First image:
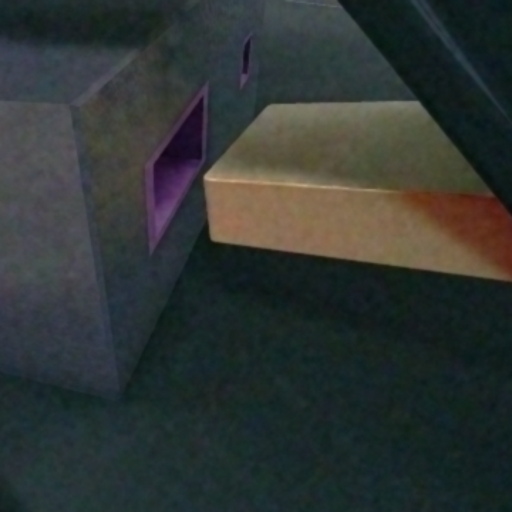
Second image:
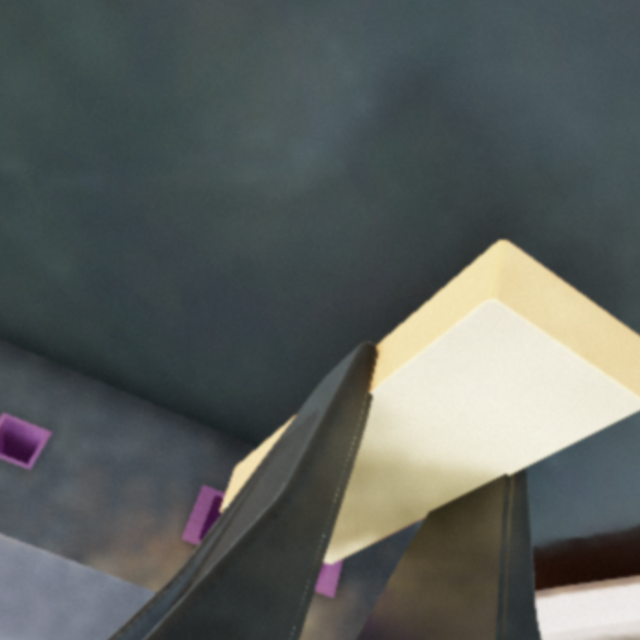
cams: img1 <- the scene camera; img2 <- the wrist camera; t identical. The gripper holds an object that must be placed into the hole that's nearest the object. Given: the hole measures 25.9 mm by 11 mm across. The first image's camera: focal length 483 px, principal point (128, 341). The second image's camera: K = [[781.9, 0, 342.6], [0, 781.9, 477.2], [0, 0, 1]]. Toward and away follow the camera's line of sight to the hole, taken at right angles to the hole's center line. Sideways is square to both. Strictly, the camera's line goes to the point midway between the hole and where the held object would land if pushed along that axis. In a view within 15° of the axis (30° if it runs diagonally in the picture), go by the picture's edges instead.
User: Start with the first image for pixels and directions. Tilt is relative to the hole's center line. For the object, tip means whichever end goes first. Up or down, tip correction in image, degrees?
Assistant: Up 2°
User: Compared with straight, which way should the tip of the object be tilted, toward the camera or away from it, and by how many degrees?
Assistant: Toward the camera, 13°
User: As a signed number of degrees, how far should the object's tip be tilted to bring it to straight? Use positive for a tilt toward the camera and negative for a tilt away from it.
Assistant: +13°
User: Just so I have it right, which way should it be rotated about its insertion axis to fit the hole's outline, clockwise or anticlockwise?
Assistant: Clockwise
